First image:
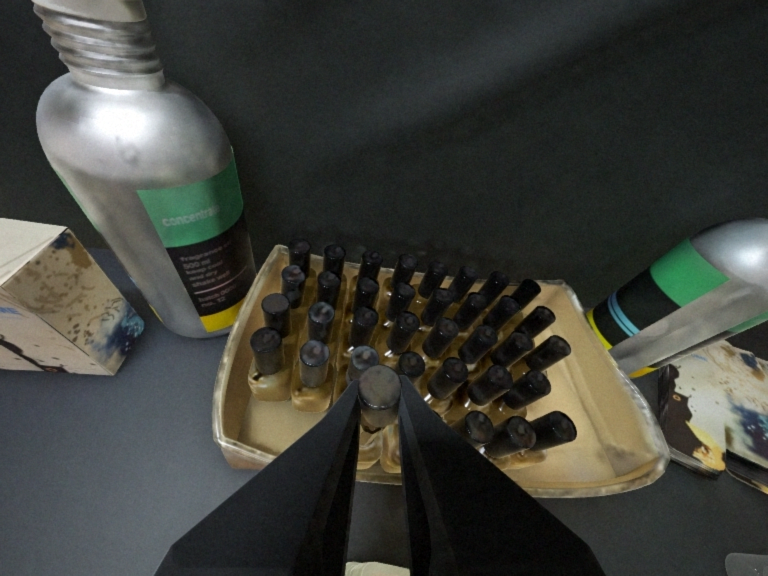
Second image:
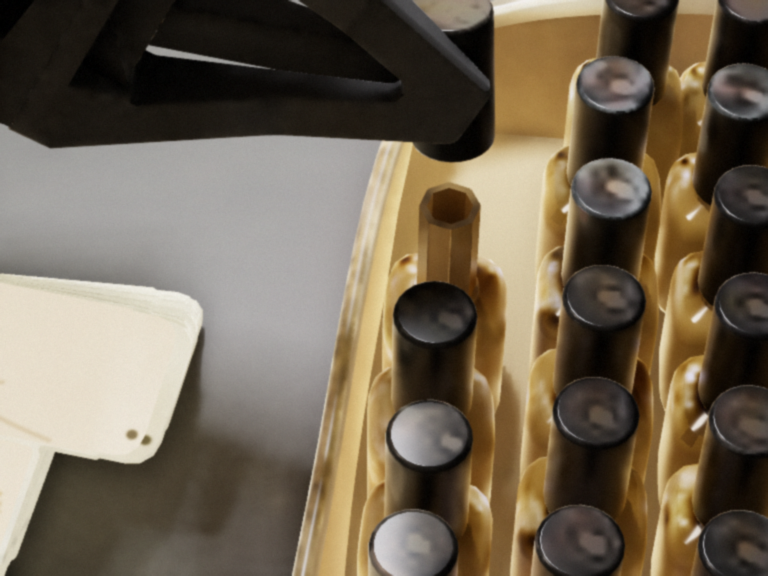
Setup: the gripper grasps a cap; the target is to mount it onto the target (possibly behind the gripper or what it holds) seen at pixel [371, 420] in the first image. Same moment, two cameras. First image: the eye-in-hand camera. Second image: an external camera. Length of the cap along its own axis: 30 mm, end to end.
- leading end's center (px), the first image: (380, 407)
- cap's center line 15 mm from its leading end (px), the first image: (380, 397)
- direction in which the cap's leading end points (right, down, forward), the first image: [0.00, 0.60, 0.80]
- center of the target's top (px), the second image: (450, 205)
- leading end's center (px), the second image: (453, 139)
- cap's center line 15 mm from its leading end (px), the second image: (451, 73)
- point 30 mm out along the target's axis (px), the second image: (454, 103)
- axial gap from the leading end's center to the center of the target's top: 19.9 mm
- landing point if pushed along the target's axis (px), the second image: (450, 206)
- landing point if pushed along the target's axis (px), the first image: (371, 420)

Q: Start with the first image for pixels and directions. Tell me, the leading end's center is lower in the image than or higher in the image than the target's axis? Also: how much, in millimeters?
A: 0.0 mm

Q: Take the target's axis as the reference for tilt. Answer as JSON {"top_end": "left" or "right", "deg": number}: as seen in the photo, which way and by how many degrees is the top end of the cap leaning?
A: {"top_end": "left", "deg": 12.4}

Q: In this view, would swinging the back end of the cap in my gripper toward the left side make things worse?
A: Yes

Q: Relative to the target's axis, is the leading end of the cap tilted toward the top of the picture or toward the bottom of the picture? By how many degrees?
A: 3.5° up

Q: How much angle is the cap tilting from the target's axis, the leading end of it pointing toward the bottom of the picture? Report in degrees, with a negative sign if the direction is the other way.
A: -3.5
